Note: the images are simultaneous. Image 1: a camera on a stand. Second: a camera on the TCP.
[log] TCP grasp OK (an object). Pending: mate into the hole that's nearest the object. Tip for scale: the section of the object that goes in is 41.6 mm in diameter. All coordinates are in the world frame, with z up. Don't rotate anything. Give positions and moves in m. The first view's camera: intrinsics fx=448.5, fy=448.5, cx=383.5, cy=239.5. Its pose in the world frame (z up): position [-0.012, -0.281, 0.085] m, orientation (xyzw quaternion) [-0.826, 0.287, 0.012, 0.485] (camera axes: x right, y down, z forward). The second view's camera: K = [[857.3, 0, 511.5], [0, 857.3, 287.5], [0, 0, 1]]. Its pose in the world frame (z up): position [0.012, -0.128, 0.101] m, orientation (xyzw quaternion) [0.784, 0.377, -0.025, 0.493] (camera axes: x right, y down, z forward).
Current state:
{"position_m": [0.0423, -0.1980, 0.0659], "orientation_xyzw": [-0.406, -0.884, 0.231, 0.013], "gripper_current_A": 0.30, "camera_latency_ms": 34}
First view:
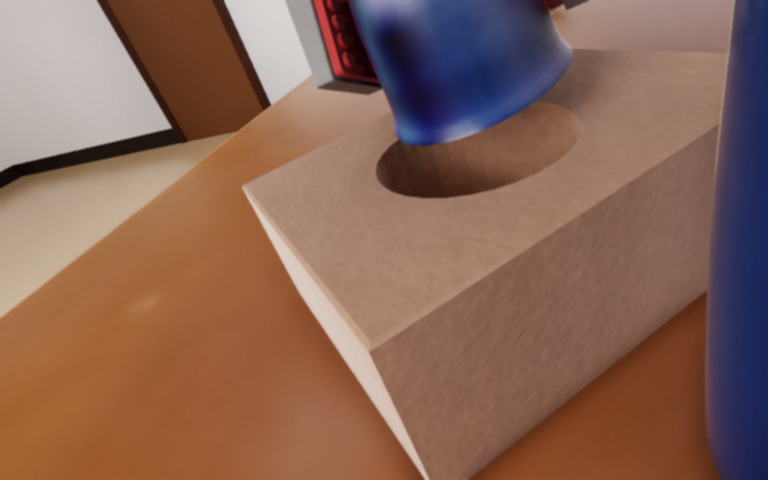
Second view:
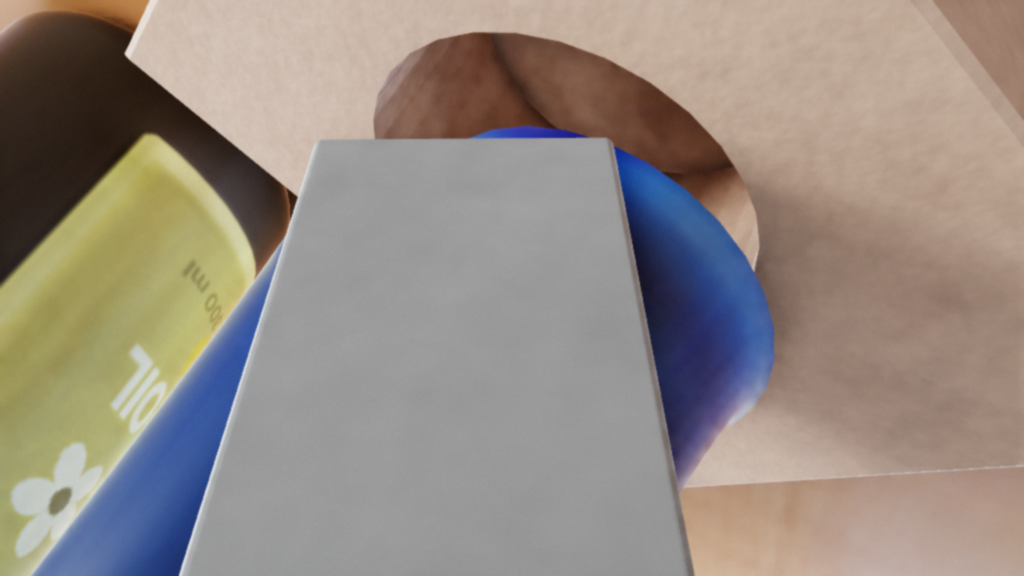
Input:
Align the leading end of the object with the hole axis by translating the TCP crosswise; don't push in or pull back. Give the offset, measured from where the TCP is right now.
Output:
[-0.0065, -0.0035, 0.0000]

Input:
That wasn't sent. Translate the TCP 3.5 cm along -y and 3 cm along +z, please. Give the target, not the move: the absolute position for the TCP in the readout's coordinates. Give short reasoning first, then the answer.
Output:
Now at [0.0423, -0.1980, 0.0659]
Move by [0.0000, -0.0350, 0.0300]
x: 0.0423 + 0.0000 = 0.0423
y: -0.1980 - 0.0350 = -0.2330
z: 0.0659 + 0.0300 = 0.0959
So: [0.0423, -0.2330, 0.0959]
